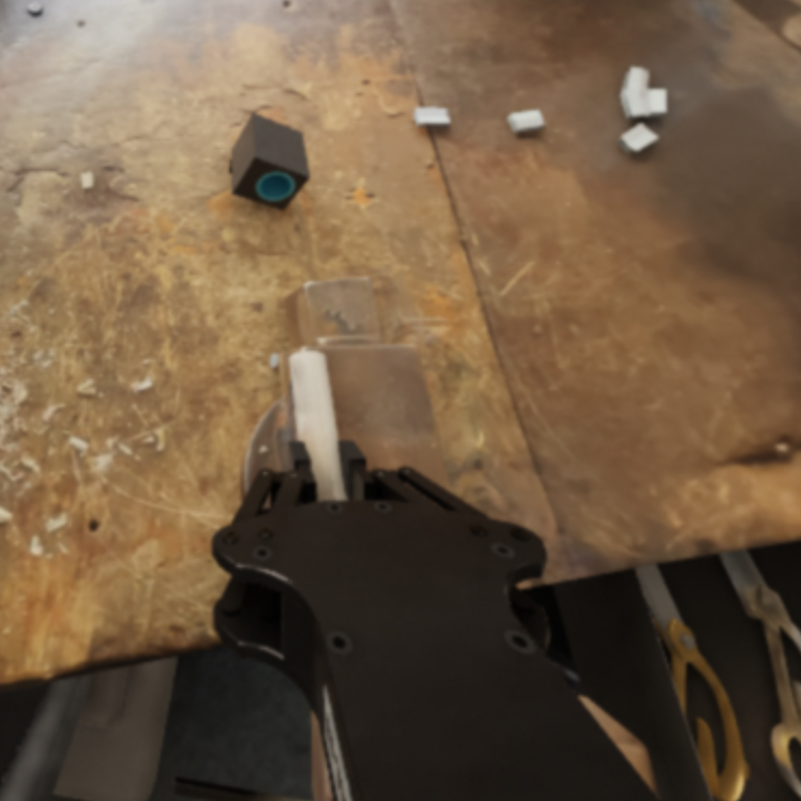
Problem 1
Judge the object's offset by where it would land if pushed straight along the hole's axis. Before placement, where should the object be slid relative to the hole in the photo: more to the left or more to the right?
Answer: It should be slid more to the left.
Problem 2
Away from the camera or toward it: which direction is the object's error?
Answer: Away from the camera.
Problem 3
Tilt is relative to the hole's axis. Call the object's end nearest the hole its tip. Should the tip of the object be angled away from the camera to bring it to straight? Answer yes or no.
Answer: yes
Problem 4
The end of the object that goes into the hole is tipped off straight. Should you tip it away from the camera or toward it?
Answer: away
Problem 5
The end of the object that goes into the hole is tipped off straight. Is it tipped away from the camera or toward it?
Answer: toward
